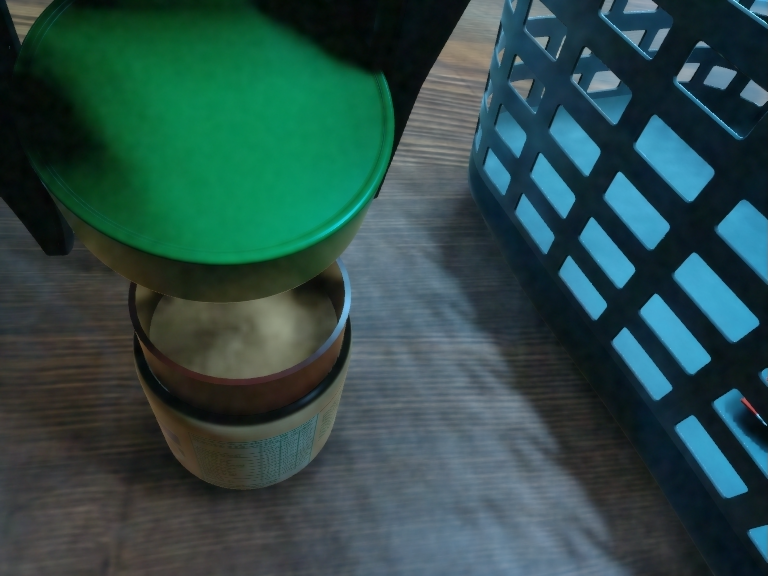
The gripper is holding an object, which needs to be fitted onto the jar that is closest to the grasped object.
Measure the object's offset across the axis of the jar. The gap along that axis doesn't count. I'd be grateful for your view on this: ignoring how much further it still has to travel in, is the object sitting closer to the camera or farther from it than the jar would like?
farther
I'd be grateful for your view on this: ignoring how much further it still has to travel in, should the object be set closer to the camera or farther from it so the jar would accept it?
closer
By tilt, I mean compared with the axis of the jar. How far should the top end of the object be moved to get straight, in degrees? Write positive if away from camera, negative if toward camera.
+18°
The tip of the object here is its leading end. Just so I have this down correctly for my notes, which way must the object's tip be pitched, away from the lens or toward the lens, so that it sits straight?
Toward
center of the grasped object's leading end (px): (224, 157)
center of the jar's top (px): (245, 287)
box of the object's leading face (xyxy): [50, 32, 372, 302]
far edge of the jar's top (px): (238, 209)
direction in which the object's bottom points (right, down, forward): [-0.26, 0.31, 0.92]
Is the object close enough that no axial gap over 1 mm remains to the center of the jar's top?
no
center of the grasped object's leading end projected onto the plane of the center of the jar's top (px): (234, 274)
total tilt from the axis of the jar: 18 deg
